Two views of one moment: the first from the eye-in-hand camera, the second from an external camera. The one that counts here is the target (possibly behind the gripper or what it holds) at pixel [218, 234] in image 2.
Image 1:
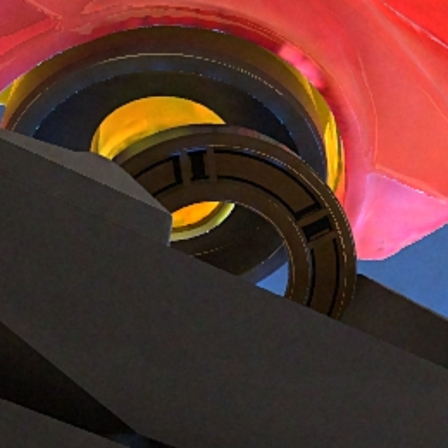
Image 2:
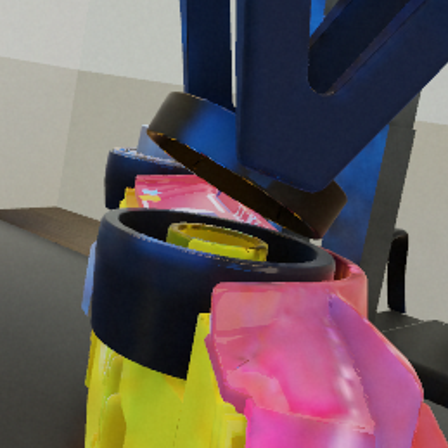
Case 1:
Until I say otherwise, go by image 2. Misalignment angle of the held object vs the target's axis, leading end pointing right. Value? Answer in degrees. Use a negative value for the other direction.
-22

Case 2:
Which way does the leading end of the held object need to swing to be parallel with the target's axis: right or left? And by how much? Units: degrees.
right, 22°

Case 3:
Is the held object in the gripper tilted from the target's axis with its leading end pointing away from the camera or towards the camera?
towards

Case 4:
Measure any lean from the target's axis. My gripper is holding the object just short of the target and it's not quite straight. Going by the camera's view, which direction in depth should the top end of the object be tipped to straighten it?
Toward the camera

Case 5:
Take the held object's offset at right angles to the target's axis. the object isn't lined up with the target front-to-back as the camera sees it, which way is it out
forward, toward the camera

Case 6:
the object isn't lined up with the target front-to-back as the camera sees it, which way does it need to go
back, away from the camera
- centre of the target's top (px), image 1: [168, 189]
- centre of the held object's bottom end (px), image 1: [205, 260]
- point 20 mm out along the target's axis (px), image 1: [170, 285]
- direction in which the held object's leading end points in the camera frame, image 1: [-0.20, -0.31, 0.93]
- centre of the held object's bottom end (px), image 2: [229, 185]
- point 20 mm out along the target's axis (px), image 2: [236, 137]
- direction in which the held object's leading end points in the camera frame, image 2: [-0.55, 0.84, -0.02]
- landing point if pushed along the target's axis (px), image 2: [219, 241]
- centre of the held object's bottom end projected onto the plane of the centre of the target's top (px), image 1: [203, 209]
